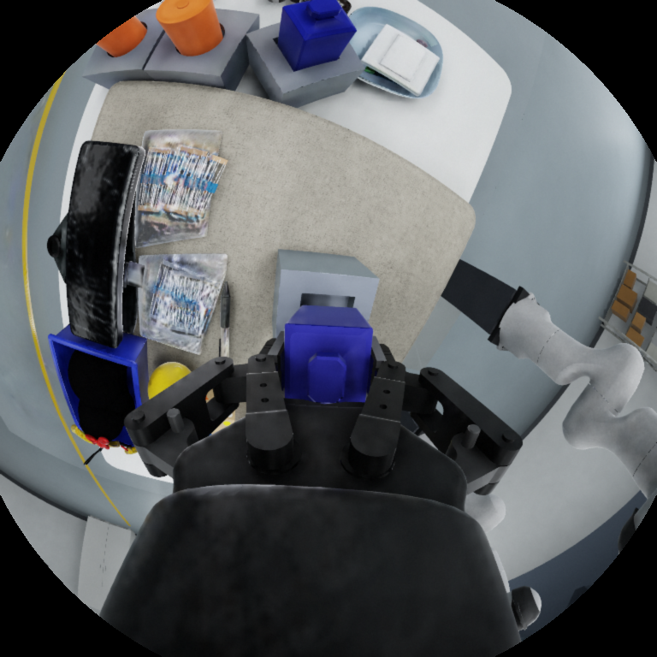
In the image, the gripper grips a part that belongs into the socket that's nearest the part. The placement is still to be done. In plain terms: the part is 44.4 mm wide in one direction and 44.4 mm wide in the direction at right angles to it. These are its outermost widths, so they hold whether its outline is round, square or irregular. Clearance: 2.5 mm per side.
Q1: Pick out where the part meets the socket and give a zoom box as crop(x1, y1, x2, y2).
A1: crop(220, 280, 460, 520)
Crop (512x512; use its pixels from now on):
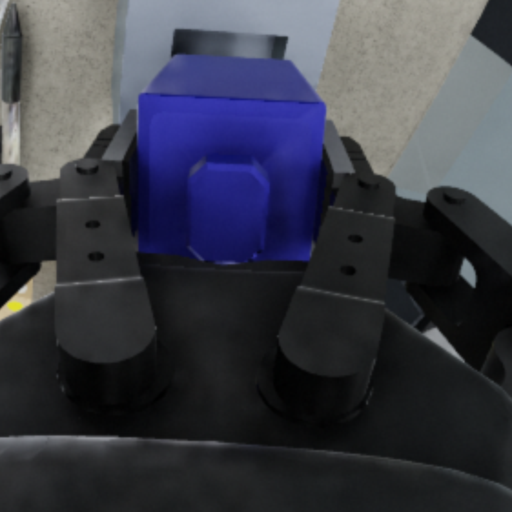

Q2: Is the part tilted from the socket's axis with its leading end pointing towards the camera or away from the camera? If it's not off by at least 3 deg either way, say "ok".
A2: Away

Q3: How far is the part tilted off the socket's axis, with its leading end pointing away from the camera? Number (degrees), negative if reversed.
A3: 23

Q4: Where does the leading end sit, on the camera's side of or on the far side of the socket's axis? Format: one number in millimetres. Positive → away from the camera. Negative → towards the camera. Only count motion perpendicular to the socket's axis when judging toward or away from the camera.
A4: -5.2

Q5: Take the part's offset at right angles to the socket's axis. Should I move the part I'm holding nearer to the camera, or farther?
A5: I should move it farther.

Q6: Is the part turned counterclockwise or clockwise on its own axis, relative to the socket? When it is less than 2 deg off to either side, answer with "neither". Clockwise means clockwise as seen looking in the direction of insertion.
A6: Counterclockwise

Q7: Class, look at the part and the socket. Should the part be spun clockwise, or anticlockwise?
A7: clockwise

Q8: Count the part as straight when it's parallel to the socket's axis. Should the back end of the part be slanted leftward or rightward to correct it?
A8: It should be slanted rightward.

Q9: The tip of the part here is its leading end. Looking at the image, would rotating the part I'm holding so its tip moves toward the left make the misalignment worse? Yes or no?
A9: No

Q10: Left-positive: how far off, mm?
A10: 2.4 mm

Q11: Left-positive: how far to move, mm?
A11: -2.4 mm
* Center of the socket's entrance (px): (223, 84)
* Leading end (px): (230, 114)
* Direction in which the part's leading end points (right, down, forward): [0.01, -0.21, 0.98]
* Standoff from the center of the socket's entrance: 30.8 mm
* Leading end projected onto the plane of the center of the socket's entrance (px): (214, 76)
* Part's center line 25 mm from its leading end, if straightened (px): (245, 153)
